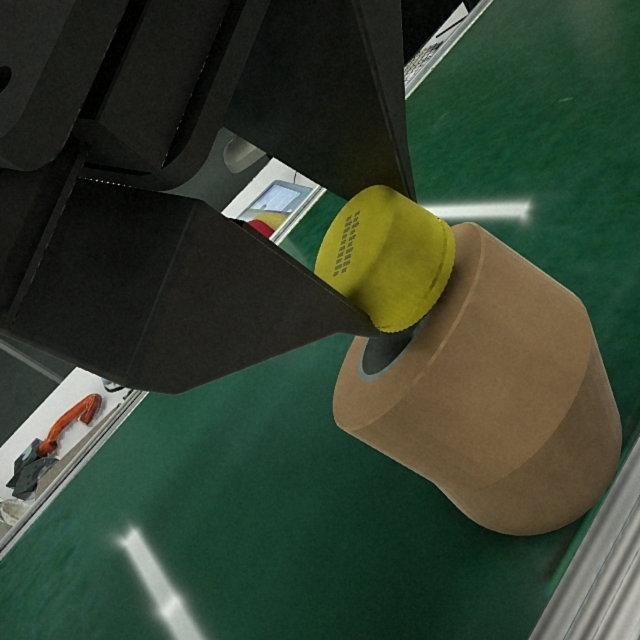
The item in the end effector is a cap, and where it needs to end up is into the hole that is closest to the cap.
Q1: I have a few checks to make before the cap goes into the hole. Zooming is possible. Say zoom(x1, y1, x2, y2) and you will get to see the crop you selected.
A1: zoom(270, 150, 610, 490)
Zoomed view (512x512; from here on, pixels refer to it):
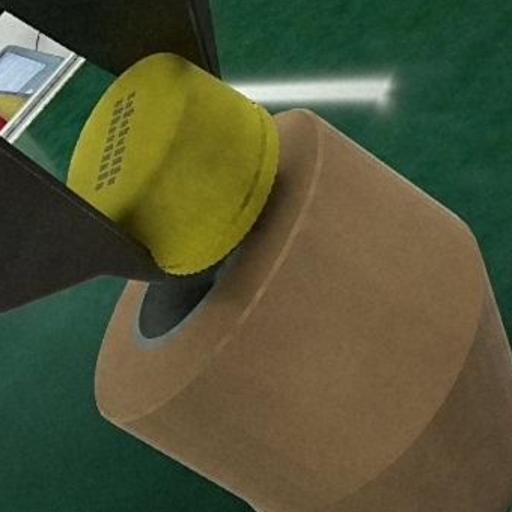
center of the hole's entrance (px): [191, 259]
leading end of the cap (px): [207, 187]
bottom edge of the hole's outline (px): [140, 333]
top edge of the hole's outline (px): [244, 182]
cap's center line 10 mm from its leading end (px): [162, 163]
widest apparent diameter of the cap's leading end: 190 px
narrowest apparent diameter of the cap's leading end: 107 px
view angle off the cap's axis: 55.8°
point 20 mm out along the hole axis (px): [102, 201]
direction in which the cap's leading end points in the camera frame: [0.82, 0.35, 0.45]
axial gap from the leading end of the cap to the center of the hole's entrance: 7.5 mm
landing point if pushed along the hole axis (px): [242, 211]
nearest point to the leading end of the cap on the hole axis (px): [158, 237]
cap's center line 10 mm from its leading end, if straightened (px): [159, 155]
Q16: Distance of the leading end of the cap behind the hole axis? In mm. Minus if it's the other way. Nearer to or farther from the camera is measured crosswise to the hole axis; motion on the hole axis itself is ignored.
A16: -8.0
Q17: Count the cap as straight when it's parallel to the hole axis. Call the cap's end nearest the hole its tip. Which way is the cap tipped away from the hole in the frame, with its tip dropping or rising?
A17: rising
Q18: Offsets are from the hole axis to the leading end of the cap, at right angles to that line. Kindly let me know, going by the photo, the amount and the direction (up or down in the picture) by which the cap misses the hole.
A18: Up, 12.0 mm
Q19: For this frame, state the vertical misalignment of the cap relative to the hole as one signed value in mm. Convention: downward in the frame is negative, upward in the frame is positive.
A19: +12.0 mm
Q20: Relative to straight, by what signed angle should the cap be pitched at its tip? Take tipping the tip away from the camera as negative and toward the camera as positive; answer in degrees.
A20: +18.3°
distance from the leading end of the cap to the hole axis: 14.5 mm
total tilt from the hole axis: 19.1°
